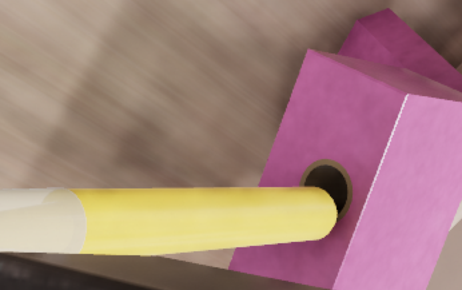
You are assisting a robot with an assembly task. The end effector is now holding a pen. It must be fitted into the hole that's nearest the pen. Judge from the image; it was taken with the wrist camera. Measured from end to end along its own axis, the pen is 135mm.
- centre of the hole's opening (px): [324, 191]
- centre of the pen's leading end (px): [319, 213]
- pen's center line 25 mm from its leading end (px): [267, 216]
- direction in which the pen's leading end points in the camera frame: [0.58, 0.09, 0.81]
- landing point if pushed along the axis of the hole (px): [327, 212]
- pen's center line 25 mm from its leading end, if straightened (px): [266, 215]

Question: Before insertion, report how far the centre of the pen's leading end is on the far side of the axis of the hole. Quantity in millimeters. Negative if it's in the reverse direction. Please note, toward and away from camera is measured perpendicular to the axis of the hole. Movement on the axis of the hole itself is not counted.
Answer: -0.6
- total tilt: 0.8 deg
